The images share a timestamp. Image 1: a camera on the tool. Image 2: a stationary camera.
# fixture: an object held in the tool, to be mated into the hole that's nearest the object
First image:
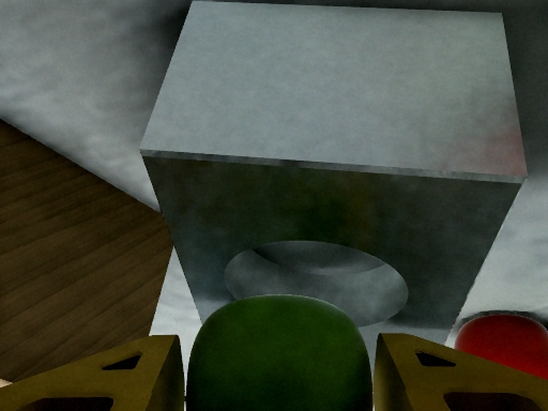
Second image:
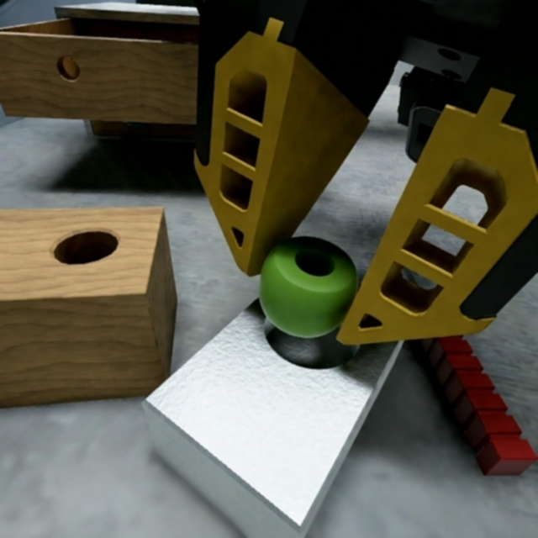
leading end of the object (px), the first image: [278, 325]
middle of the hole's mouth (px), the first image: [314, 290]
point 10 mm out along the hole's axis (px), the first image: [308, 345]
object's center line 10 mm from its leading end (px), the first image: [279, 385]
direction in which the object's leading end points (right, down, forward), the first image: [0.00, -0.81, 0.58]
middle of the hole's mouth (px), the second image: [312, 328]
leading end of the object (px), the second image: [300, 307]
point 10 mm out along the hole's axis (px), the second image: [316, 306]
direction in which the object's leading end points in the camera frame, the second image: [-0.15, 0.72, 0.67]
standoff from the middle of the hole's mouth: 0.7 cm
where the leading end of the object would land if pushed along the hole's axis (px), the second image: [297, 322]
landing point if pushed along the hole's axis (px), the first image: [284, 288]

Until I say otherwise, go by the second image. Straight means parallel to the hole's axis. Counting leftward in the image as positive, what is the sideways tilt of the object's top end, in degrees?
-7°

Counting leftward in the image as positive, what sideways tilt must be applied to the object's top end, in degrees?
7°

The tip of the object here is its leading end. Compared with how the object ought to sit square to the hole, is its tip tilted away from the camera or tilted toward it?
Away from the camera

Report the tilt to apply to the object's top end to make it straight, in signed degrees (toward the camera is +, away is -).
-4°

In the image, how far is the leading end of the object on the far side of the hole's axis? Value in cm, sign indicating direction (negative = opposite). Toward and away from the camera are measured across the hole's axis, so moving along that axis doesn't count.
0.2

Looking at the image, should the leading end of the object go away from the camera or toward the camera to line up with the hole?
toward
